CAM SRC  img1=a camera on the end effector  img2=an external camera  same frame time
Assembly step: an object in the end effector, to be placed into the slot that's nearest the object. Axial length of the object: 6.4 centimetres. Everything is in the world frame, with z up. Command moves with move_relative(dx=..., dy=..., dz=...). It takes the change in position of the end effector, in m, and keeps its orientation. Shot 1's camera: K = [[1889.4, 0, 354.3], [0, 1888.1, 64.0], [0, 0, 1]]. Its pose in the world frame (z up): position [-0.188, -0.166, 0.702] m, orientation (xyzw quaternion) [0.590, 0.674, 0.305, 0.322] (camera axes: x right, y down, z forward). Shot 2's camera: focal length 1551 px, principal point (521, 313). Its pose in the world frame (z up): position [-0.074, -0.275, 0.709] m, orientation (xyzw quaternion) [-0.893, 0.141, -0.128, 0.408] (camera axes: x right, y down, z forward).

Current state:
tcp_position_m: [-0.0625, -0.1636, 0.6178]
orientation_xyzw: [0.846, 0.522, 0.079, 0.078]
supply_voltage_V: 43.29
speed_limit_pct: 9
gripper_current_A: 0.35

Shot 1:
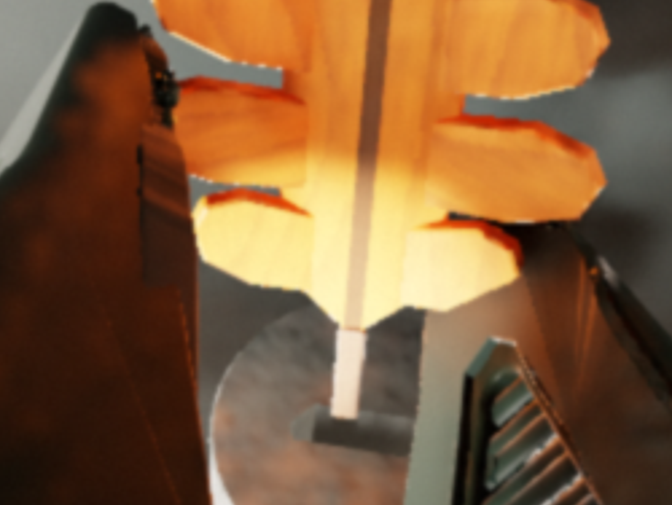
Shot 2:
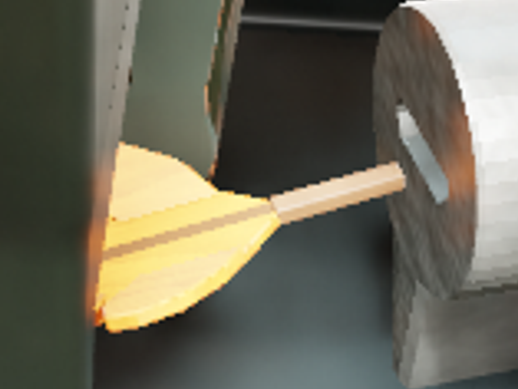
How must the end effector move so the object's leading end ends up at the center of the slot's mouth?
move_relative(dx=0.0028, dy=0.0025, dz=0.0004)
